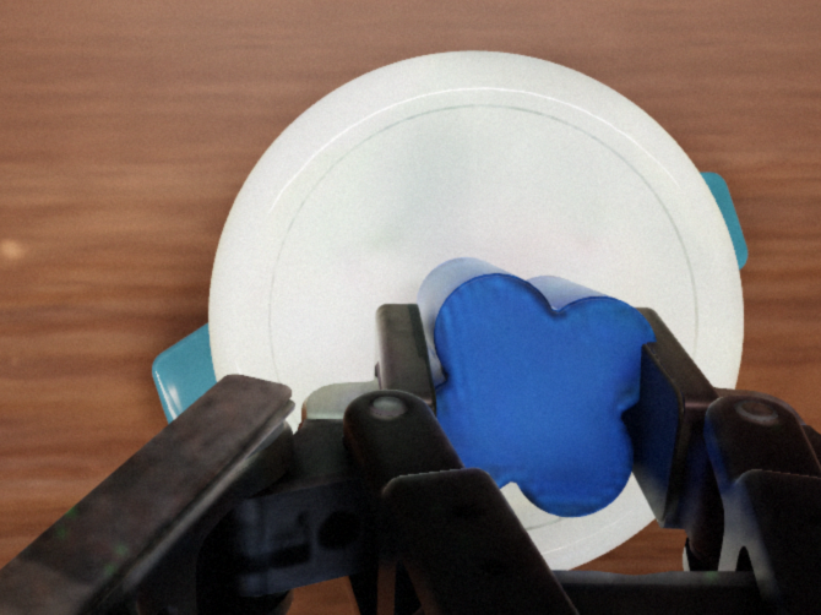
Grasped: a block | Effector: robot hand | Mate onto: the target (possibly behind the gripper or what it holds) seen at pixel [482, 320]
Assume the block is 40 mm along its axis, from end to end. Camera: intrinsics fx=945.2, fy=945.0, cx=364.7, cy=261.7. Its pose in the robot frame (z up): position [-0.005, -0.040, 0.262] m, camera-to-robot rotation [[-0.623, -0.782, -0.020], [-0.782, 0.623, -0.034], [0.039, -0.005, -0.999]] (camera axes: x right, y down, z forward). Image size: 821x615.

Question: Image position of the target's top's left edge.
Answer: [225, 321]

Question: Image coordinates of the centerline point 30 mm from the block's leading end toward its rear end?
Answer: [523, 384]

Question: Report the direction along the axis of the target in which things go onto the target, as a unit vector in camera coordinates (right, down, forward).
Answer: [-0.04, 0.01, 1.00]

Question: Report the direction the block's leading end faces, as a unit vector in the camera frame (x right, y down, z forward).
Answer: [-0.02, -0.07, 1.00]

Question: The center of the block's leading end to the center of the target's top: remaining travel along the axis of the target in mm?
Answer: Can't tell exactly from nearly end-on: roughly 0 to 19 mm. A side view would settle it.

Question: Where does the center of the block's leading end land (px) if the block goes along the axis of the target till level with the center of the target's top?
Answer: [487, 350]

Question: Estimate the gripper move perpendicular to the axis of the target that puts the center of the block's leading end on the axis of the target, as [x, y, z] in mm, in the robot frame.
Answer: [5.6, -3.3, 0.0]

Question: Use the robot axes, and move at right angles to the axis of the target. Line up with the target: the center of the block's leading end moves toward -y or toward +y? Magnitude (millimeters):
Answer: -y, 3 mm

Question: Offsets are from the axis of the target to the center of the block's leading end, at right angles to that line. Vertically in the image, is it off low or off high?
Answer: Low

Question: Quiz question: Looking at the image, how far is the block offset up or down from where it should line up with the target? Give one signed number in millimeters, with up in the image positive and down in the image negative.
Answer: -6 mm

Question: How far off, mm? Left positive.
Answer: -1 mm

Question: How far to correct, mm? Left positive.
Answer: 1 mm

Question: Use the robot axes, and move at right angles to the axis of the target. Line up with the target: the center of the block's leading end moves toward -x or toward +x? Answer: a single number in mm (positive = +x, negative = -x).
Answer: +6

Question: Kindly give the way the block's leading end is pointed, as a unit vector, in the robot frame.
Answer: [0.05, -0.06, -1.00]

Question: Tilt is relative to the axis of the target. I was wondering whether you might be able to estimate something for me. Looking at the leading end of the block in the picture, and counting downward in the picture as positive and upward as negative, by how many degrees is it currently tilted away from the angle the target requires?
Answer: -4.3°

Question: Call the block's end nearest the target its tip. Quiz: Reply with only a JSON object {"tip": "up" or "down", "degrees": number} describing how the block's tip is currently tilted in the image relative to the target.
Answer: {"tip": "up", "degrees": 4.3}

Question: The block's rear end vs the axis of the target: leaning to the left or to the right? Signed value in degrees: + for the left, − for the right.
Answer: +1.0

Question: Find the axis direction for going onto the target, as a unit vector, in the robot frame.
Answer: [0.00, 0.00, -1.00]
